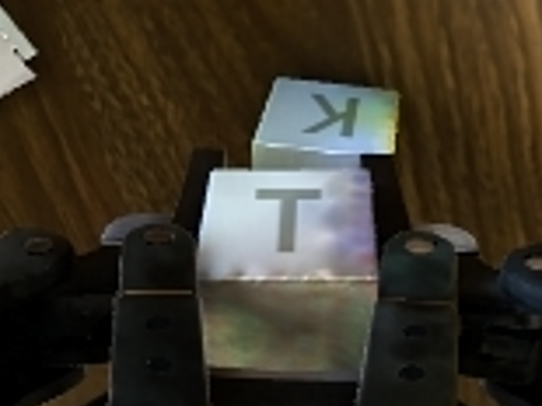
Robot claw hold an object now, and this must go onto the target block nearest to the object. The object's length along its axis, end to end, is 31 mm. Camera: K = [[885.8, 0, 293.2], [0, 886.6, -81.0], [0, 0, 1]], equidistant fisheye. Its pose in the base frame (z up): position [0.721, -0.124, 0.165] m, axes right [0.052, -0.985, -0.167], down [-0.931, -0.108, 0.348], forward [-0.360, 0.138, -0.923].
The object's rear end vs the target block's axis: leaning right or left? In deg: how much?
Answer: 8° right

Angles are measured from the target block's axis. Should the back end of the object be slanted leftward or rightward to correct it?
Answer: It should be slanted leftward.

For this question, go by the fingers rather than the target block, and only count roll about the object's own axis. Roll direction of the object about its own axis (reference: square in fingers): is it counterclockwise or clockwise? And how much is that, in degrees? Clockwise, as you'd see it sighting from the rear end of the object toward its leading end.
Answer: 2° counterclockwise

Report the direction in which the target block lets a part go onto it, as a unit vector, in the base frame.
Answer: [0.00, 0.00, -1.00]

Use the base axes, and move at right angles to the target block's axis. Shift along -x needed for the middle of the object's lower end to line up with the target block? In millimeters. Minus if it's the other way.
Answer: 9.4

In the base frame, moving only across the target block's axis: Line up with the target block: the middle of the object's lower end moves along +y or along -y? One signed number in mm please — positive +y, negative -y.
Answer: -2.9

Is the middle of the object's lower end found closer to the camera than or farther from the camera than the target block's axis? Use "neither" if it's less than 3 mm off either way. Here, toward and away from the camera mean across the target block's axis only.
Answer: closer

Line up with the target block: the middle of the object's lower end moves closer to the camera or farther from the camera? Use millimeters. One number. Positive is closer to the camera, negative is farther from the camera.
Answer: -8.9

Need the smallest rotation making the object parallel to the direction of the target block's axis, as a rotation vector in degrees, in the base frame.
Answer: [-8, -2, 0]

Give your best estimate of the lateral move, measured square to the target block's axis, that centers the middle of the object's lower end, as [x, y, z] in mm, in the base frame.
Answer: [-9.4, -2.9, 0.0]

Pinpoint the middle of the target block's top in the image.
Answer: (317, 205)

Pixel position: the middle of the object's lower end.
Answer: (291, 229)

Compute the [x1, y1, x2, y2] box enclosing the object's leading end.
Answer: [210, 166, 370, 285]

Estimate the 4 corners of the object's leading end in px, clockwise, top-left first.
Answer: (210, 166), (370, 166), (365, 285), (219, 283)

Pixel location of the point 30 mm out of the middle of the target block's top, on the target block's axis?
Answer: (294, 301)

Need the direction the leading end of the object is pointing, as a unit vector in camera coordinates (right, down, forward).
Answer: [0.03, -0.33, 0.95]

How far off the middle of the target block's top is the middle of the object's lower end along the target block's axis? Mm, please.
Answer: 19.8 mm

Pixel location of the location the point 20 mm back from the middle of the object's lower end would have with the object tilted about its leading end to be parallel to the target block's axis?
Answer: (271, 301)

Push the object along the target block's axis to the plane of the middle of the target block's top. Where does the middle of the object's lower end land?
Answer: (307, 169)
